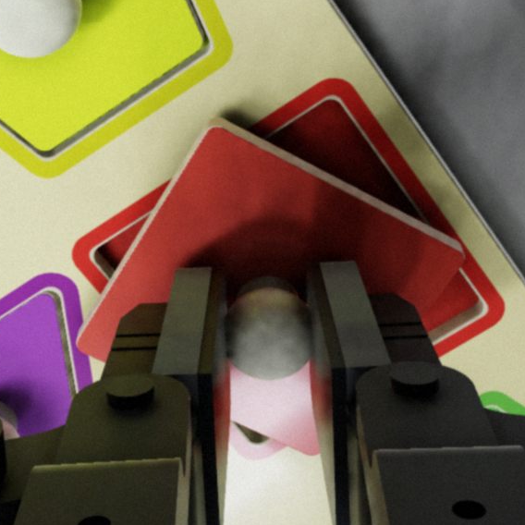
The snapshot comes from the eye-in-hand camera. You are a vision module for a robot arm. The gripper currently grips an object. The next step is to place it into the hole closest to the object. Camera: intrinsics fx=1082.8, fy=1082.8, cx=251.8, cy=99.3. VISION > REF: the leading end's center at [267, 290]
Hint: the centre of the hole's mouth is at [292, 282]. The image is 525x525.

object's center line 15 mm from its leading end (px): [270, 352]
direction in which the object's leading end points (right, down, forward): [-0.02, -0.39, 0.92]
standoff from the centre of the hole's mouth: 2.2 mm
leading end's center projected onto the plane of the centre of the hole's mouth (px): [266, 283]
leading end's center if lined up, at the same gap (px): [293, 290]
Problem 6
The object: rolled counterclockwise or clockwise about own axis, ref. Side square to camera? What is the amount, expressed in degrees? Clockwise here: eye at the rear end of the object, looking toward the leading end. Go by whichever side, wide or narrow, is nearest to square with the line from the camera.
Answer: clockwise, 33 degrees
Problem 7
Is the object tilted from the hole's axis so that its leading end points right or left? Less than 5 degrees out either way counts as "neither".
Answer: neither
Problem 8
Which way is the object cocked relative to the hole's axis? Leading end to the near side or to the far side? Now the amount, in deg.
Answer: near side, 2 degrees
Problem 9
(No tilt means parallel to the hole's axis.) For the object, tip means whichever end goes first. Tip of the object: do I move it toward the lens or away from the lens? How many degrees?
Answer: Away from the lens, 2°
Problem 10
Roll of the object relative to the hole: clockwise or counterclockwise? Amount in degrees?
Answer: counterclockwise, 25 degrees
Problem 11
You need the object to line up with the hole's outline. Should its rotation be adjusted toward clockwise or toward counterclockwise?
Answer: It should be adjusted toward clockwise.
